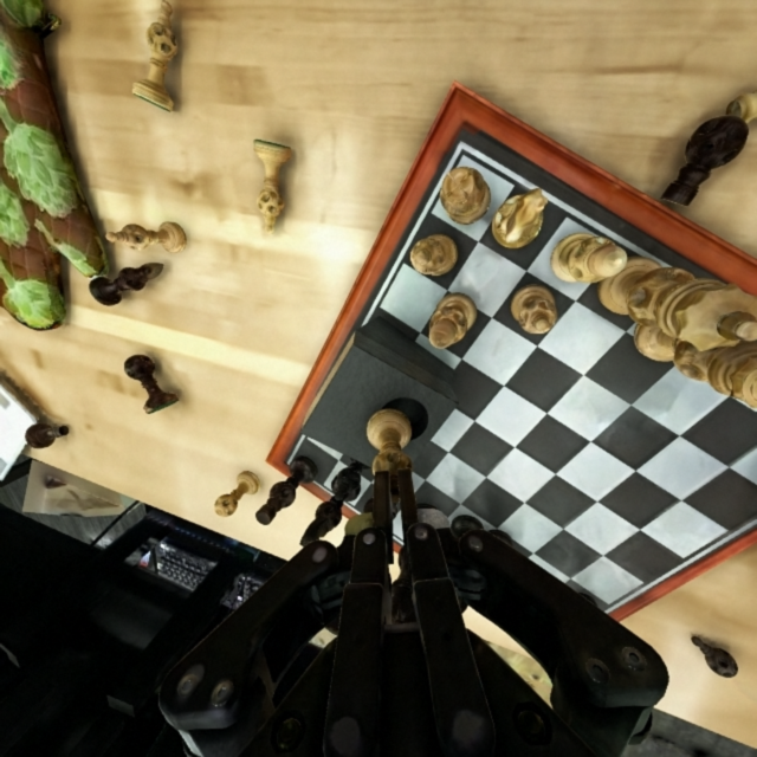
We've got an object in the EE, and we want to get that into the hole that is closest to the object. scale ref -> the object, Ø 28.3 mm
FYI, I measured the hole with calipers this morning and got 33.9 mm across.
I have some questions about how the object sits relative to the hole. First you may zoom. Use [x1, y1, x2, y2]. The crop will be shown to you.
[310, 370, 490, 550]
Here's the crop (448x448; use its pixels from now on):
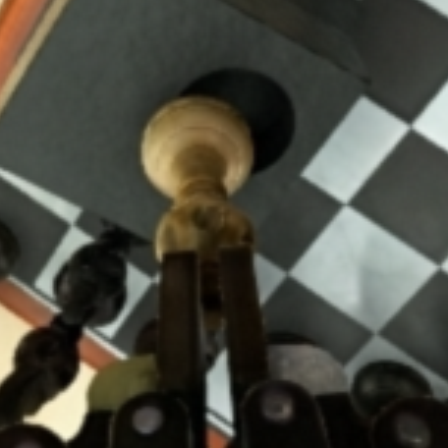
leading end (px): (196,143)
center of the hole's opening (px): (232,124)
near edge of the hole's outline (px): (226,68)
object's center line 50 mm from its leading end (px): (205,260)
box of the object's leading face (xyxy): [142, 94, 250, 189]
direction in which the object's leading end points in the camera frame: [-0.01, -0.36, 0.93]
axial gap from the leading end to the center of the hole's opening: 6.6 mm
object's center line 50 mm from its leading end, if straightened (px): (205,268)
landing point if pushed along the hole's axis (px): (195,130)
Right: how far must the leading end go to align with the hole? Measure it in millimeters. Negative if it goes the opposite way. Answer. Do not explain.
9.8
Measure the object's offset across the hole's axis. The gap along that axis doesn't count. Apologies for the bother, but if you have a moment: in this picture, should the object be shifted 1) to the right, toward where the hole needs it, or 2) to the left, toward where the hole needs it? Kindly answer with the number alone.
1
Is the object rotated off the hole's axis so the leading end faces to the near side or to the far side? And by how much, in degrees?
far side, 2.2°
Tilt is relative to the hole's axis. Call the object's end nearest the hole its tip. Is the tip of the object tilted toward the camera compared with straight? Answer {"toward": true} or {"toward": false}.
{"toward": false}
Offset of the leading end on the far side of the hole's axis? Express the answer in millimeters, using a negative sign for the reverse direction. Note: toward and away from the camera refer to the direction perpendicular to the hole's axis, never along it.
0.4
